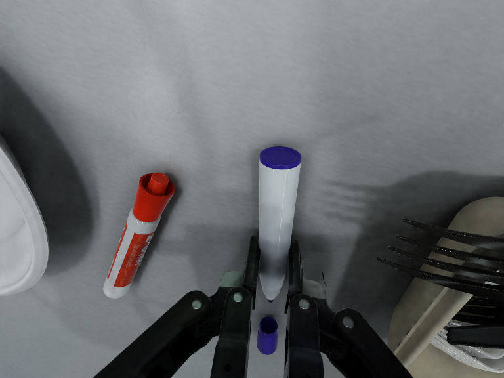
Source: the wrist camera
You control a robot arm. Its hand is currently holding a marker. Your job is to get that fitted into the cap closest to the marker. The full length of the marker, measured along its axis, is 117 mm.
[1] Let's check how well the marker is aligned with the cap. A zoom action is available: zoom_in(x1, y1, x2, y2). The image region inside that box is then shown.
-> zoom_in(230, 260, 330, 360)
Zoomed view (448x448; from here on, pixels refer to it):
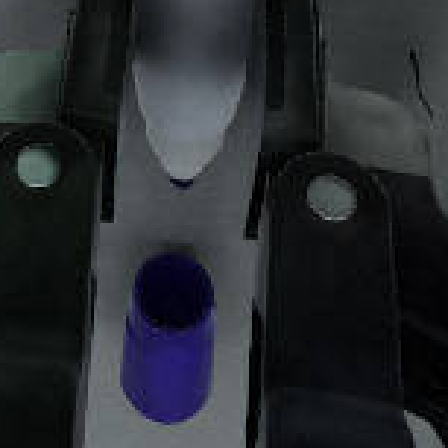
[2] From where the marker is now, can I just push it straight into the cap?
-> Yes. It's lined up and straight, so push it straight in.
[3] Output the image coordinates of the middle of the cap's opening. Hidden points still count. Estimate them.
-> (173,291)
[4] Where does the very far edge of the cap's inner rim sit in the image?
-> (176,257)
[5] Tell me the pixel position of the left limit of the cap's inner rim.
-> (138,286)
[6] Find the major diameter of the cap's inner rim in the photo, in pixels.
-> 73 px
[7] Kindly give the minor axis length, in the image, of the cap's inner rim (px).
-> 68 px
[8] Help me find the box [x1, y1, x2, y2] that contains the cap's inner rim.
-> [138, 256, 208, 327]
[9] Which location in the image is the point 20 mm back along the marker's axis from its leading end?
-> (189,108)
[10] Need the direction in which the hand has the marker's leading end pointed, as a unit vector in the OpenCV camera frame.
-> [0.00, 0.82, 0.58]
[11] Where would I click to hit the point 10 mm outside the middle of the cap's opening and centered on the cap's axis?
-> (175,260)
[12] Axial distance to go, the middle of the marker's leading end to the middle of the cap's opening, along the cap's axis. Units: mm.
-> 33.3 mm
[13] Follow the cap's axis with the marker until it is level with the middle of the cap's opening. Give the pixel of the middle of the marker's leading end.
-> (174,291)
